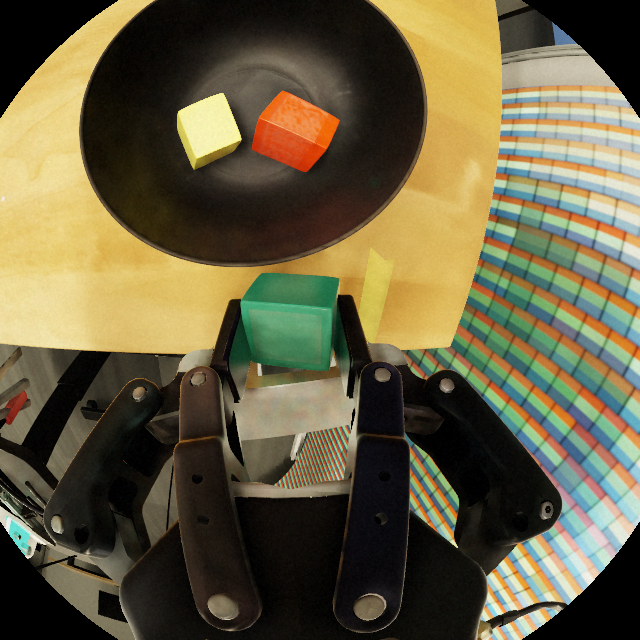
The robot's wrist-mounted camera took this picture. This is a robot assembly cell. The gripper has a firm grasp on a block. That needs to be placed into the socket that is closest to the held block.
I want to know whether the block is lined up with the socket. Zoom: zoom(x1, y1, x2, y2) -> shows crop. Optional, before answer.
zoom(220, 280, 390, 450)
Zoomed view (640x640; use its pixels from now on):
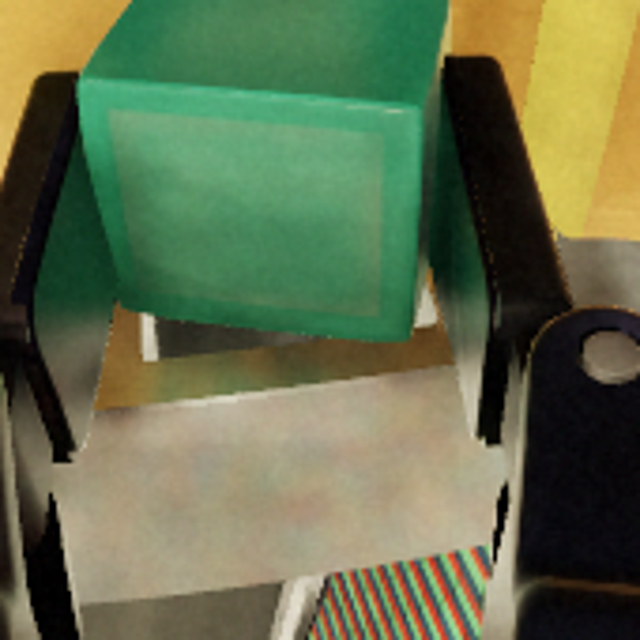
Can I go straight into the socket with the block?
Not yet. Tilt the block's rear end 10 deg away from the camera, pivoting on its leading end. Roll it 19 deg counterclockwise, as seen from its rear end. Shift the block 3.3 mm away from the camera. Then guide it straight in.
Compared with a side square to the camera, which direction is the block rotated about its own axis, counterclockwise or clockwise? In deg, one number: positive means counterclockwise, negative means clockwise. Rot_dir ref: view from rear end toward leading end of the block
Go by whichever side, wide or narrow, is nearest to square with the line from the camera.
-11
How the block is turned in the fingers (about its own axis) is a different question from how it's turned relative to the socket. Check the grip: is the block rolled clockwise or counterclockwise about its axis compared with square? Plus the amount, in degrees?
10 deg clockwise
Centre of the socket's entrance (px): (284, 282)
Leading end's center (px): (284, 269)
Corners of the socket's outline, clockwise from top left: (137, 246), (399, 217), (452, 322), (143, 361)
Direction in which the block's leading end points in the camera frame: [-0.04, 0.80, 0.60]
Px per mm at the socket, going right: 7.9
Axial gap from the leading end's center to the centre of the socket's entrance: 4.4 mm
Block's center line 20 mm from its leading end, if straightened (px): (278, 119)
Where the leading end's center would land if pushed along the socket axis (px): (286, 298)
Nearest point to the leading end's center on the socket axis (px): (283, 254)
